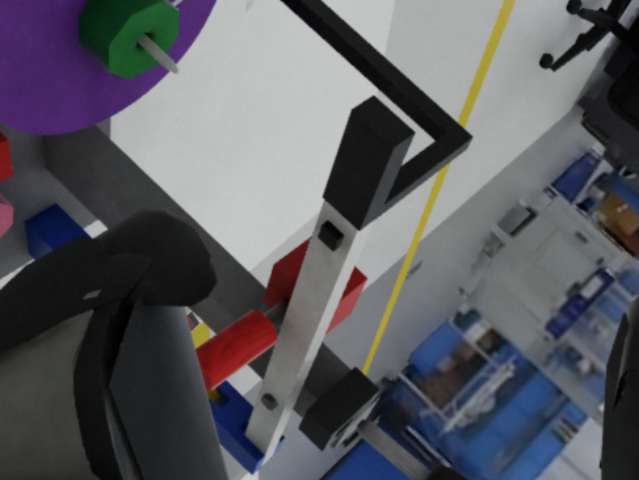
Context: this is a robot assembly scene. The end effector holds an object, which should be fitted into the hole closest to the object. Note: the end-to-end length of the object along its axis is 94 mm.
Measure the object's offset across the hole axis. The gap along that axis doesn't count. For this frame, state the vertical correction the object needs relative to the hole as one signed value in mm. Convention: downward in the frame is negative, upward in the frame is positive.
-8 mm
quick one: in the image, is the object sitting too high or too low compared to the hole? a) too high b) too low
a
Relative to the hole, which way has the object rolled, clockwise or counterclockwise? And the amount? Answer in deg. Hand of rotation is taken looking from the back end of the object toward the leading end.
Unclear from this view: probably between 0 degrees and 39 degrees counterclockwise. I'd look again from closer, or from another side.
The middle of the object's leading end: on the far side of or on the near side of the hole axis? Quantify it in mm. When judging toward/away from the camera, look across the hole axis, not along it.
Hard to tell from this view: probably between 9 mm to the near side and 21 mm to the far side. I'd look again from closer, or from another side.
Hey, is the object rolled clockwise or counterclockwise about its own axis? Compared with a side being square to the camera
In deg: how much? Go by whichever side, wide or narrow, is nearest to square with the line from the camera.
Hard to tell from this view: probably between 45 degrees clockwise and 6 degrees clockwise. A closer look or another angle would help.
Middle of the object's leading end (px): (359, 423)
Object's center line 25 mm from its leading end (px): (392, 451)
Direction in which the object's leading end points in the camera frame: [-0.77, -0.63, 0.08]
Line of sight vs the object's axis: 85 degrees
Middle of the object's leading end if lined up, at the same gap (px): (348, 433)
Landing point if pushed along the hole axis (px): (354, 418)
